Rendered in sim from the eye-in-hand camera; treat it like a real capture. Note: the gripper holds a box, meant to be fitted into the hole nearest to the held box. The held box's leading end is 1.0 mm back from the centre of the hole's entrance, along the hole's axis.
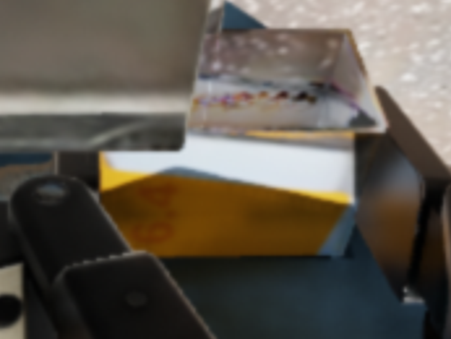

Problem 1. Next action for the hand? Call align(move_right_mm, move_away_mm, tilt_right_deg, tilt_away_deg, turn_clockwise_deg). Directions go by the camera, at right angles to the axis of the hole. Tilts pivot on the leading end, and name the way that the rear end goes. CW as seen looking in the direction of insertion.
align(-0.6, 2.6, -1, 3, 2)
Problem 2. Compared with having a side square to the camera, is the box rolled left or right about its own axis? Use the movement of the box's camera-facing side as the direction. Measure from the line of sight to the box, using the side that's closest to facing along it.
Right
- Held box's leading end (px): (205, 201)
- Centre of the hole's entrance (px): (203, 194)
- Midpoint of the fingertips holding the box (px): (214, 124)
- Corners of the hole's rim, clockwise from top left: (70, 137), (320, 143), (354, 259), (67, 253)
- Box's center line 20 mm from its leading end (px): (218, 133)
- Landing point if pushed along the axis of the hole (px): (204, 204)
